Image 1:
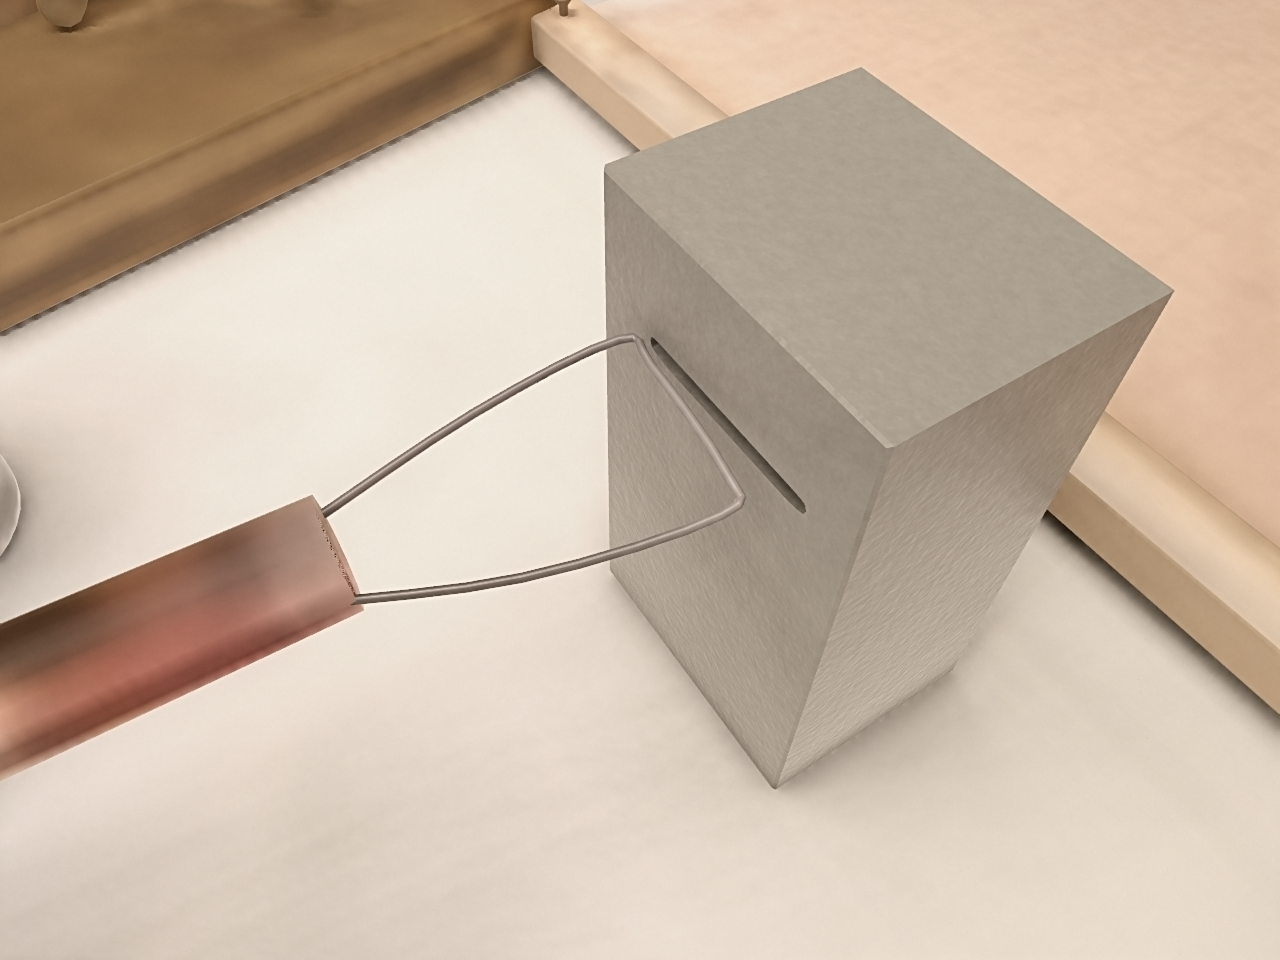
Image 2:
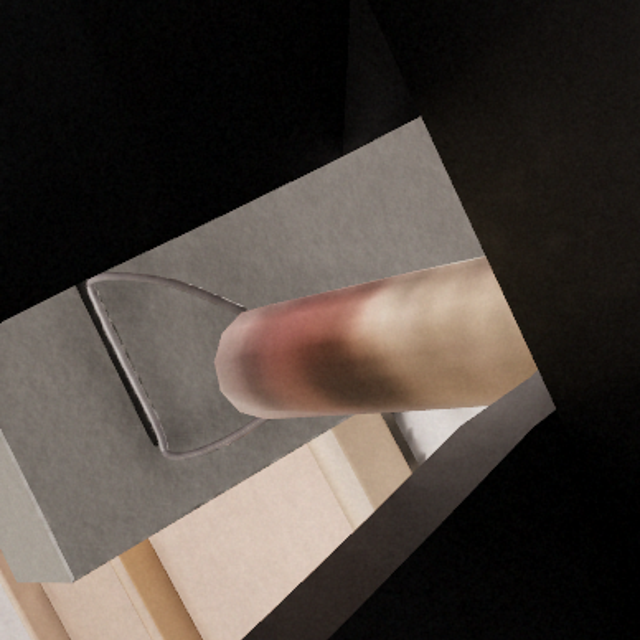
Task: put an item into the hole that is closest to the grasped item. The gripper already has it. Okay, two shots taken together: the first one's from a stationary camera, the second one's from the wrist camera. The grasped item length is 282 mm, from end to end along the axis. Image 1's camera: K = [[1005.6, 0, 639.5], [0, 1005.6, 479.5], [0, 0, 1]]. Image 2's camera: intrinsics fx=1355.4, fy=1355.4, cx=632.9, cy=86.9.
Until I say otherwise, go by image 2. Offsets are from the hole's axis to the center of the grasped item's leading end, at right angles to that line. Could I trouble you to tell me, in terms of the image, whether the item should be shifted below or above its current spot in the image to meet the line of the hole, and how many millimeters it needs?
Above, 4 mm

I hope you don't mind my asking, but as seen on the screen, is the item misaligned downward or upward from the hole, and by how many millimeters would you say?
Downward, 4 mm

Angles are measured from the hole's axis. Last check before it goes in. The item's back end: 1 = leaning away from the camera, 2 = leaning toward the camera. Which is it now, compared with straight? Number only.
1

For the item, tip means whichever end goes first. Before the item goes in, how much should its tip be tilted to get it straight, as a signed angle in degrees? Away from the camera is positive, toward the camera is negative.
+5°

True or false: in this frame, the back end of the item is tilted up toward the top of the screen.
False

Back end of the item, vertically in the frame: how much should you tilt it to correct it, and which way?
6°, up

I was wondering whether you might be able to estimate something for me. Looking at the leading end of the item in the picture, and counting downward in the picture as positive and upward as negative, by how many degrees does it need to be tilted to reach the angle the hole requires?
+6°
